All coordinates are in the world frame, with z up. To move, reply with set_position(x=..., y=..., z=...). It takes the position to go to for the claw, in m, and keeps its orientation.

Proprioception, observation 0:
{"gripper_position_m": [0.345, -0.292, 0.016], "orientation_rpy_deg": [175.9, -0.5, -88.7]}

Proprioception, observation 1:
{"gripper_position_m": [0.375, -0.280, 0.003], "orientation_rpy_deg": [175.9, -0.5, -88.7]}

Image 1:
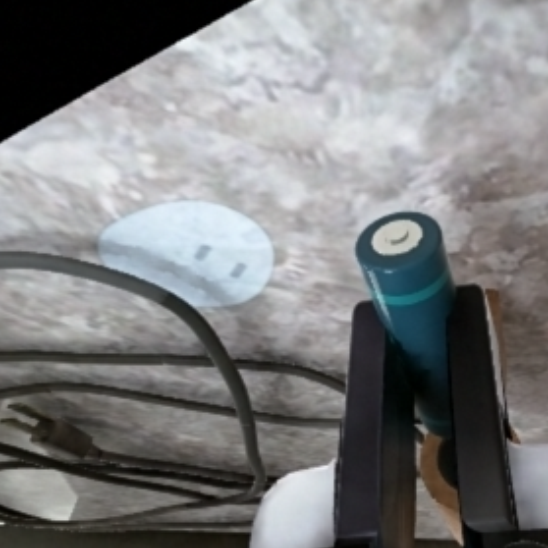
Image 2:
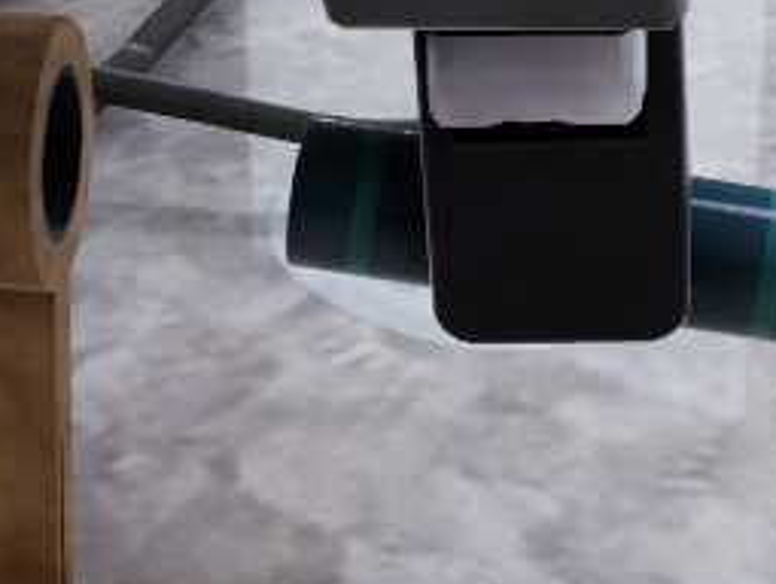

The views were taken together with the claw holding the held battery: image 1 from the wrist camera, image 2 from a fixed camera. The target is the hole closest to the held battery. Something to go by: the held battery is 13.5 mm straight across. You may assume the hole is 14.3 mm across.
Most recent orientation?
[175.9, -0.5, -88.7]

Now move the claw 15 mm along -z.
set_position(x=0.375, y=-0.280, z=-0.012)

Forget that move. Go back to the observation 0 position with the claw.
set_position(x=0.345, y=-0.292, z=0.016)
